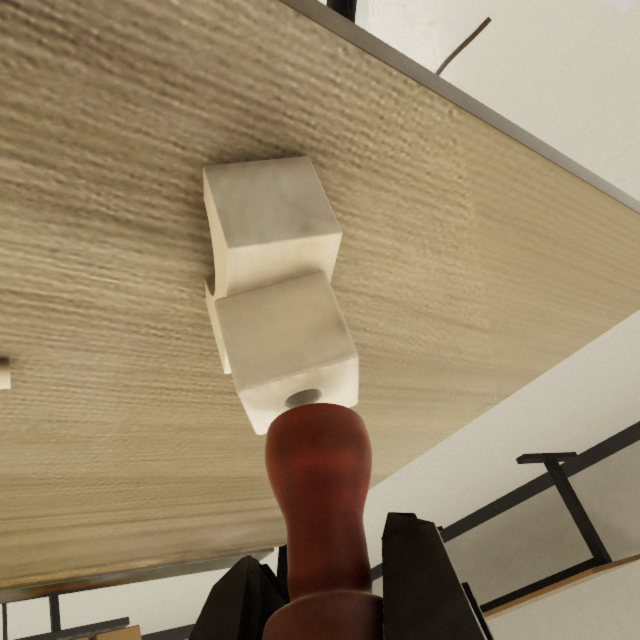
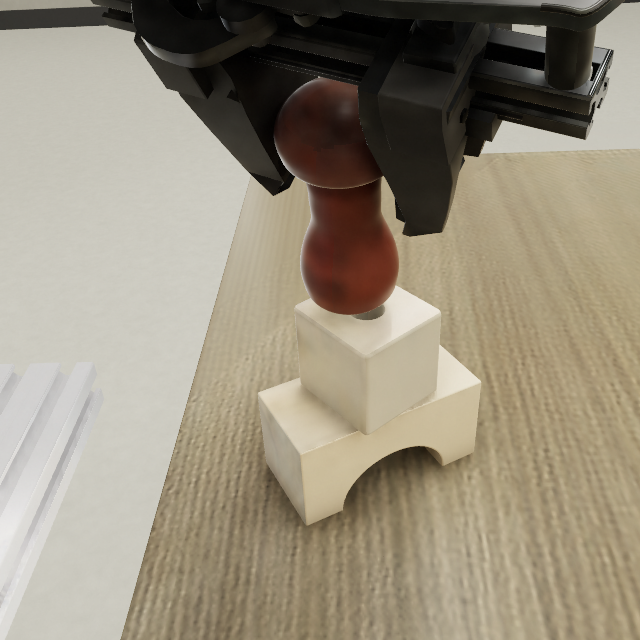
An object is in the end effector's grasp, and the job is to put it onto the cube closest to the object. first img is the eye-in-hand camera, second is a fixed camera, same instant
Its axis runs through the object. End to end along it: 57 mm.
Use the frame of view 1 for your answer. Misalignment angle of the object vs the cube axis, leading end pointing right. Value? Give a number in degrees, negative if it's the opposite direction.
11

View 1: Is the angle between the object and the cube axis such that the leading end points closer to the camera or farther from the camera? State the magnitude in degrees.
farther, 13°

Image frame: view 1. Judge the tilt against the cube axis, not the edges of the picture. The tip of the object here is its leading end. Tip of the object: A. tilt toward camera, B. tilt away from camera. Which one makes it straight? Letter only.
A

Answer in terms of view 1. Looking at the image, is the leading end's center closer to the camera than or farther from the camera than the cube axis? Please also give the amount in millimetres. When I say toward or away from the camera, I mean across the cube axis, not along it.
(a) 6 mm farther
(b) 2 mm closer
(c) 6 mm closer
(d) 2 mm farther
c

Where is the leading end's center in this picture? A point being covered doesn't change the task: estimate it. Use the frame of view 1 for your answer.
(316, 430)

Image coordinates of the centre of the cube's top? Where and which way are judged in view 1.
(304, 400)

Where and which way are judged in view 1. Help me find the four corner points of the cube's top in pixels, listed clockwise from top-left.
(237, 394), (360, 357), (359, 405), (254, 438)

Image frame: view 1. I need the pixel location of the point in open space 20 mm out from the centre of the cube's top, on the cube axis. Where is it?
(328, 473)

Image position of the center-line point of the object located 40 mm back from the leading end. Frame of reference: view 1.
(332, 604)

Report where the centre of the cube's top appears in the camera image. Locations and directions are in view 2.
(367, 307)

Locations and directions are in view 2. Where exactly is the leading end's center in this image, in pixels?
(350, 280)

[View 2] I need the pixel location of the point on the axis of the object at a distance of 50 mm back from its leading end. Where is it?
(339, 120)

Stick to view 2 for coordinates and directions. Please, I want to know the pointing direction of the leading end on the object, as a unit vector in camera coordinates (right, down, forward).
[0.08, 0.62, 0.78]

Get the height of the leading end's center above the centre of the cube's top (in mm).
11 mm

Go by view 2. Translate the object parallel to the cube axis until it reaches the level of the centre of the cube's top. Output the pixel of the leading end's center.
(351, 315)

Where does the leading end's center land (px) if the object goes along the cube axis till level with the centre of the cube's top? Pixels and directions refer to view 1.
(303, 391)

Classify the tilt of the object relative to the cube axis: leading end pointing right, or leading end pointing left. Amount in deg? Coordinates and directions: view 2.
right, 1°

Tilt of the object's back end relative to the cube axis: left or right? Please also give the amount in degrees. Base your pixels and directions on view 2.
left, 1°

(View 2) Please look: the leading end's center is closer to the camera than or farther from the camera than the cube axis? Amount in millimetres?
closer, 3 mm

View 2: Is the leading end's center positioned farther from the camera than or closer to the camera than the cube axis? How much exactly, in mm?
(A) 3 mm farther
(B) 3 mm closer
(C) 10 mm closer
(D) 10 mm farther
B
